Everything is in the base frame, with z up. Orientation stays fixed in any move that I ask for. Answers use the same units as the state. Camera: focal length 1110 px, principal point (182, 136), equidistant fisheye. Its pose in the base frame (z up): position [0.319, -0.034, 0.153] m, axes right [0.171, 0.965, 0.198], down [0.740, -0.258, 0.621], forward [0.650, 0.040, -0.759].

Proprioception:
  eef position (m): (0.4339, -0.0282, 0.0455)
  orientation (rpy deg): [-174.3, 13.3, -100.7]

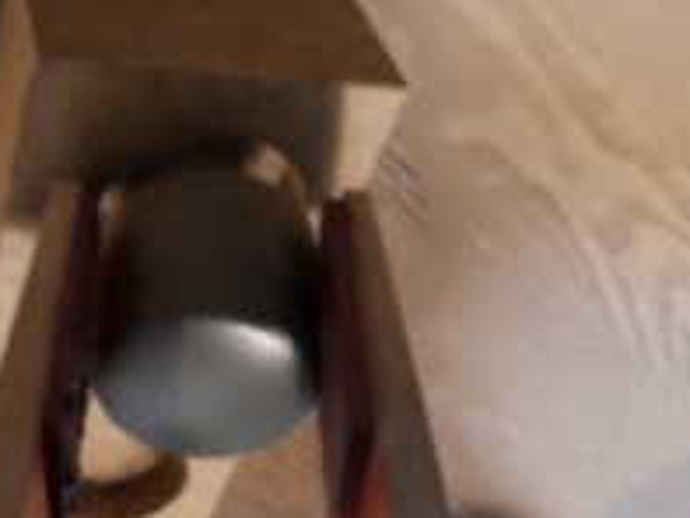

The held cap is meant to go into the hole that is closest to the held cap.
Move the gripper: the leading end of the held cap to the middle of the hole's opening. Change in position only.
(0.0002, 0.0001, -0.0072)
